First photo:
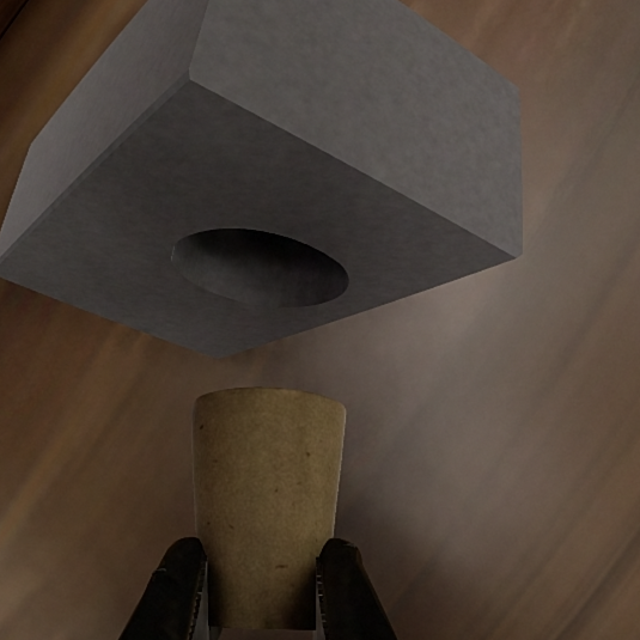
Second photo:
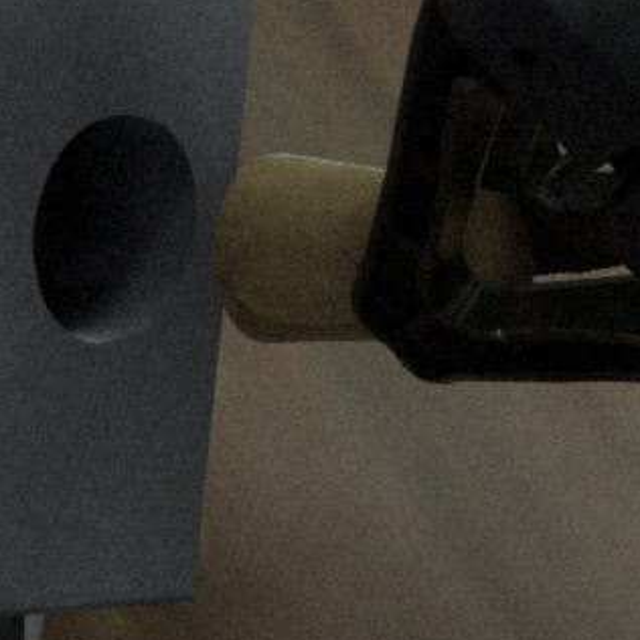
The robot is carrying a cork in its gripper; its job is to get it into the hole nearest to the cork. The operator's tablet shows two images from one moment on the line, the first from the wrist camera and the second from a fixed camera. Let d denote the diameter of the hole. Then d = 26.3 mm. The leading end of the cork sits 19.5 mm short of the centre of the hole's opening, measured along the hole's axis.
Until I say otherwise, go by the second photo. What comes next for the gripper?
Tilt the cork's back end 6° down in the image and 4° towards the camera, pivoting on its leading end. Move the cork 4.7 mm towards the camera. Then guide it straight in.
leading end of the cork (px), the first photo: [268, 408]
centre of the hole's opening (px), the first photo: [258, 271]
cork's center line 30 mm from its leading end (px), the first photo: [261, 625]
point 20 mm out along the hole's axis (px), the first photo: [236, 403]
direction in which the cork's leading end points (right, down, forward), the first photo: [0.02, -0.87, 0.50]
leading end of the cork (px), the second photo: [271, 247]
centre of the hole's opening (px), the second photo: [115, 227]
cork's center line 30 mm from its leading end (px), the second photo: [490, 263]
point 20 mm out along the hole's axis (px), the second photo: [244, 254]
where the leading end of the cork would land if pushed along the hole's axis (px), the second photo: [146, 221]
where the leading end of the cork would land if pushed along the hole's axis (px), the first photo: [288, 282]

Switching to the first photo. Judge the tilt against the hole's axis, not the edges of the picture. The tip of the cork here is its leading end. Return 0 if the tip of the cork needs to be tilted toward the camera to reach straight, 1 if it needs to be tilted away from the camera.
0

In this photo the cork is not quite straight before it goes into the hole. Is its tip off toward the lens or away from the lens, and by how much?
Away from the lens, 2°
